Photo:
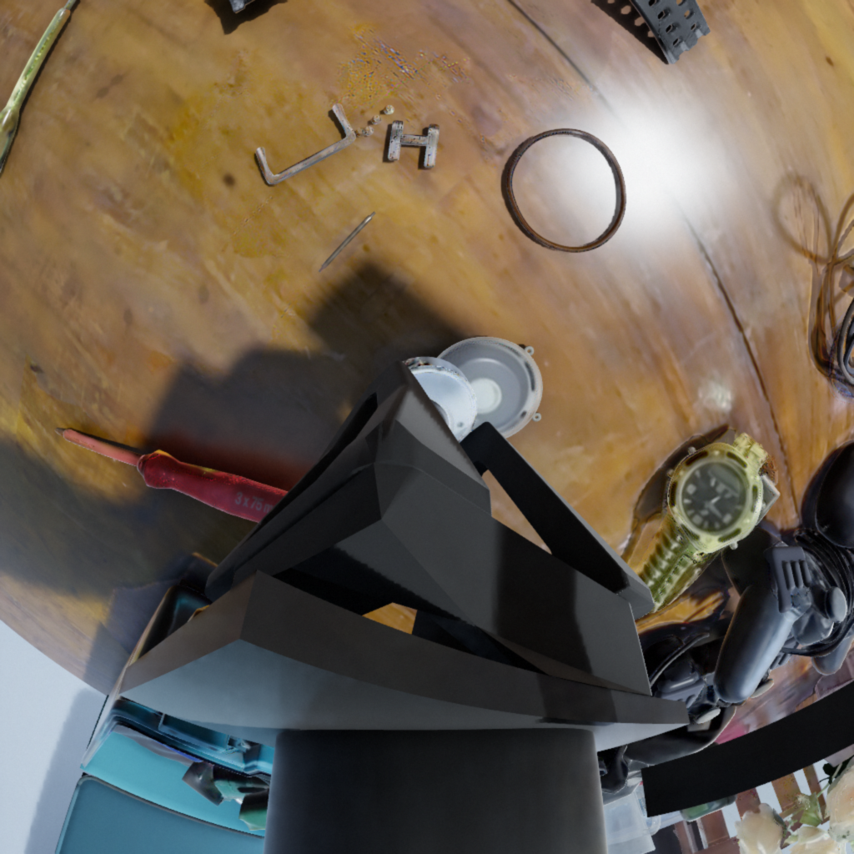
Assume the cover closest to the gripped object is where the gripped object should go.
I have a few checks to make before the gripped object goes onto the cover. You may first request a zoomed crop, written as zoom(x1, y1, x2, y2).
zoom(200, 200, 590, 590)
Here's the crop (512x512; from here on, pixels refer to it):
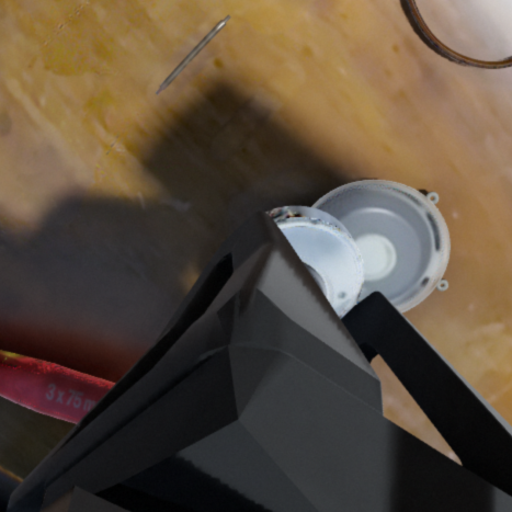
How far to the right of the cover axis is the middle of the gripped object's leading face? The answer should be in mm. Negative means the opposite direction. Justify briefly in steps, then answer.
Leading end at (291,268), cover at (369,260)
Gap along the axis ≈ 3.9 mm
Pushed straight on, it lands at (291,262)
Its miss has a component of 77.5 px to the left
Scale that way ≈ 3.79 px/mm
Offset = 77.5 / 3.79 = 20.4 mm
Answer: -20.4
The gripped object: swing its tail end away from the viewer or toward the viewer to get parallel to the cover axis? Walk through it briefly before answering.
Leading end at (291,268)
10 mm back along its center line: (297,288)
If it were straight, that would be at (292,287)
The difference has a component of 2.3 px away from the viewer
At about 3.66 px/mm, that's 2.3 / 3.66 = 0.6 mm
Its tail end leans asin(0.6 / 10) = 3° that way, so its leading end points toward the viewer
Answer: toward
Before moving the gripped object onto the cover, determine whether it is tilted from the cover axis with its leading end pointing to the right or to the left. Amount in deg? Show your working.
Leading end at (291,268)
10 mm back along its center line: (297,288)
If it were straight, that would be at (292,287)
The difference has a component of 4.9 px to the right
At about 4.12 px/mm, that's 4.9 / 4.12 = 1.2 mm
Its tail end leans asin(1.2 / 10) = 7° that way, so its leading end points to the left
Answer: left, 7°
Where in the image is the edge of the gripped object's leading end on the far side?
(303,323)
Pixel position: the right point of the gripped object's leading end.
(357,253)
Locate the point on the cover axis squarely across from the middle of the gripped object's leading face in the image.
(371,267)
